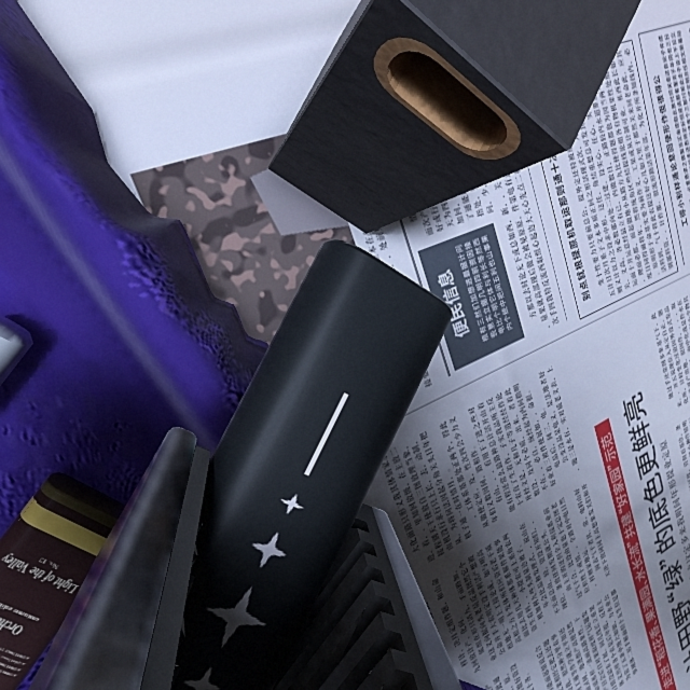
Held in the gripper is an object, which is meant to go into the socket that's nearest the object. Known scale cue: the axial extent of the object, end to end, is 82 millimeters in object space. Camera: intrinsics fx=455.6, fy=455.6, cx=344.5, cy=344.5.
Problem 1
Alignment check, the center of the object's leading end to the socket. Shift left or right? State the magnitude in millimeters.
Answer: 4.0 mm left

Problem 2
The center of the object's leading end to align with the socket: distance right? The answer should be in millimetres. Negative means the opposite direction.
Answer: -4.0

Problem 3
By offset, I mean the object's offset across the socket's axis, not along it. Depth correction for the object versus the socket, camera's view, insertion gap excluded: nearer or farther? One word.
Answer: farther

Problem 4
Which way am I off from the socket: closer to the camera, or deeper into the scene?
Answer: Closer to the camera.

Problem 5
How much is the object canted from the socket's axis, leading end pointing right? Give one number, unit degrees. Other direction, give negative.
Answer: 0

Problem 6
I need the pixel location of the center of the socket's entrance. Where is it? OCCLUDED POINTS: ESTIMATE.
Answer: (447,105)

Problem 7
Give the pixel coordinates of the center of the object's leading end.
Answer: (389,278)

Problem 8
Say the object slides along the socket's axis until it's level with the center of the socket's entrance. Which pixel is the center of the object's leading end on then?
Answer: (480,97)

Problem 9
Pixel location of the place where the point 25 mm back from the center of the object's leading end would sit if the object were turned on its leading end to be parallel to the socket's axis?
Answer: (307,441)
